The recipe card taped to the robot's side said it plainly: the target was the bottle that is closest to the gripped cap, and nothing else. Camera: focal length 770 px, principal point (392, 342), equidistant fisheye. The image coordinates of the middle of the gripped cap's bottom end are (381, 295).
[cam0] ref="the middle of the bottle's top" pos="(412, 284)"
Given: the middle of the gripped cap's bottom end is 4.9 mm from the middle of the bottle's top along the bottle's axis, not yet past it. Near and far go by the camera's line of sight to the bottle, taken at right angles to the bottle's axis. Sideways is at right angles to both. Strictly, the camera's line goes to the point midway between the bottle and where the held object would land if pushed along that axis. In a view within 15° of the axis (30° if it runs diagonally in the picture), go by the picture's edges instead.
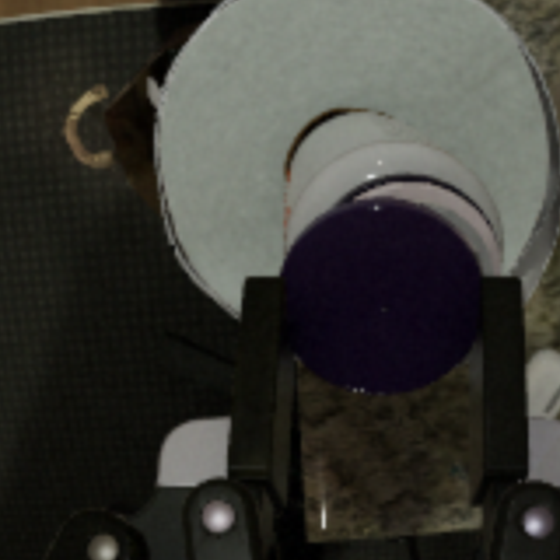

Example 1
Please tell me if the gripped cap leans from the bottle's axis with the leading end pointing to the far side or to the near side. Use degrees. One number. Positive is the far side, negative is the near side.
-1
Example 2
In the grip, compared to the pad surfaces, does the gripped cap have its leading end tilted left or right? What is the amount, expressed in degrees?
Hard to tell from this view: probably between 4 deg left and 27 deg right. A closer look or another angle would help.
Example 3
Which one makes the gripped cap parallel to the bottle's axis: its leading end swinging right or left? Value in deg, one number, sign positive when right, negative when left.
-8
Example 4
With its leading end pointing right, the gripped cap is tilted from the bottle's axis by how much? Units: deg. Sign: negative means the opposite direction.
8
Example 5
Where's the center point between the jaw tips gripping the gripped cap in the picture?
(381, 297)
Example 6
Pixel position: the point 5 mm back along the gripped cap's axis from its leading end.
(380, 306)
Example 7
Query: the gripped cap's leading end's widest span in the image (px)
205 px
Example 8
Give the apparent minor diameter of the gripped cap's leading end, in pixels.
187 px
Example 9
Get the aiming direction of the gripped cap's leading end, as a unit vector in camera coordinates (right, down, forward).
[-0.01, -0.46, 0.89]
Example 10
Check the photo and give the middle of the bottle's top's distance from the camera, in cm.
14.7 cm
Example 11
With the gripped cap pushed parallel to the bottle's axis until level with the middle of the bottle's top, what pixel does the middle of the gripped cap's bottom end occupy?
(377, 286)
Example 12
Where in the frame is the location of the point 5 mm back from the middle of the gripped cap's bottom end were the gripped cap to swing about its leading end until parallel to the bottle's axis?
(384, 304)
